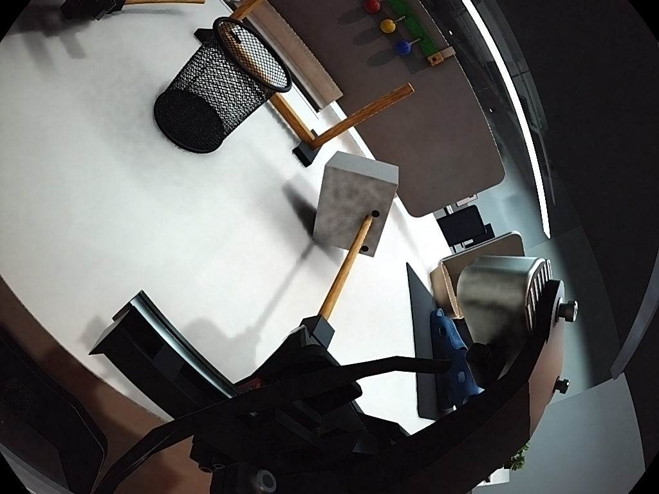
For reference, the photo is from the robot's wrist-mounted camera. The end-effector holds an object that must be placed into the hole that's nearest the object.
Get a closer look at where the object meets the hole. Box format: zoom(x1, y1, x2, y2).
zoom(300, 160, 400, 260)
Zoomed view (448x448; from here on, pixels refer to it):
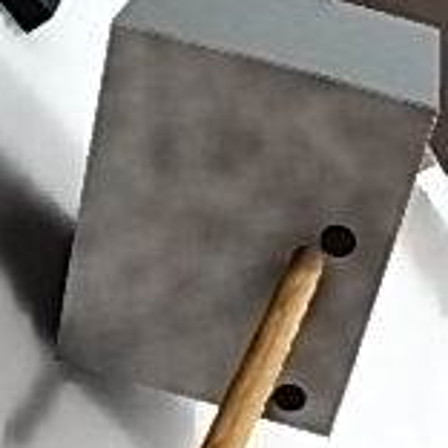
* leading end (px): [309, 258]
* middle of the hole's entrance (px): [337, 241]
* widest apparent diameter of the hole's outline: 36 px
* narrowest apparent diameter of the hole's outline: 32 px
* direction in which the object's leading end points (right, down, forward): [0.32, -0.52, 0.79]
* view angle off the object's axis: 28 degrees
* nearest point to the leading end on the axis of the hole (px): [337, 244]
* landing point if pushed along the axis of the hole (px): [309, 254]

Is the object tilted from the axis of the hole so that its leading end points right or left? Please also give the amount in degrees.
5 degrees right

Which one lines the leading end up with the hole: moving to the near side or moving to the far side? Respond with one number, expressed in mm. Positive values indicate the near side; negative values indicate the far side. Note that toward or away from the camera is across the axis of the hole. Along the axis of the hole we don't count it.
+5.4

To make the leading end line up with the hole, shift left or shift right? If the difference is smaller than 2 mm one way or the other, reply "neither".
right
